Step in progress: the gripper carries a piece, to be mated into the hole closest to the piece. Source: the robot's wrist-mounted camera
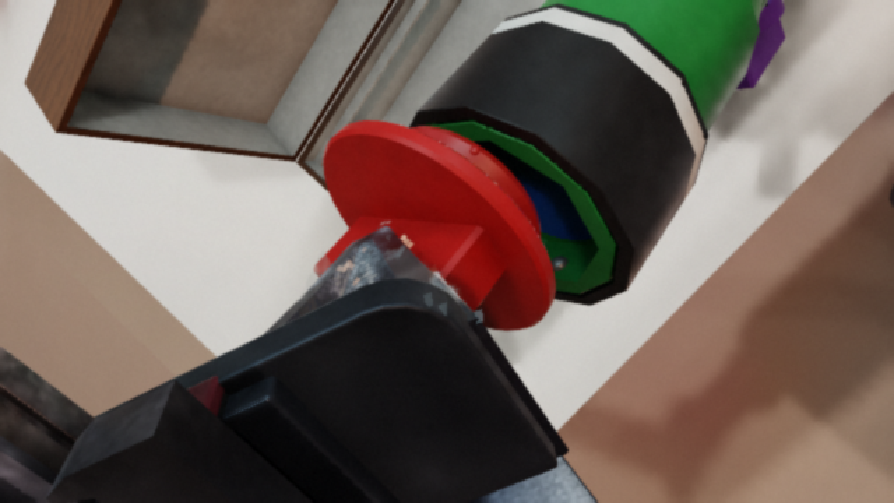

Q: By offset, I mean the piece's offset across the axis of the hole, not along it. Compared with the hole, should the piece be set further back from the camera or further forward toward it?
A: Further back

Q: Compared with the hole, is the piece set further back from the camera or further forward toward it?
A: Further forward

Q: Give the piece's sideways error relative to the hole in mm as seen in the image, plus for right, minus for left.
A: -10 mm

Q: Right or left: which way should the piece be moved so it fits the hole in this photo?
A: right

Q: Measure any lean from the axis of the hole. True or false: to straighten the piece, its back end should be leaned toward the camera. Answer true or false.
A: false
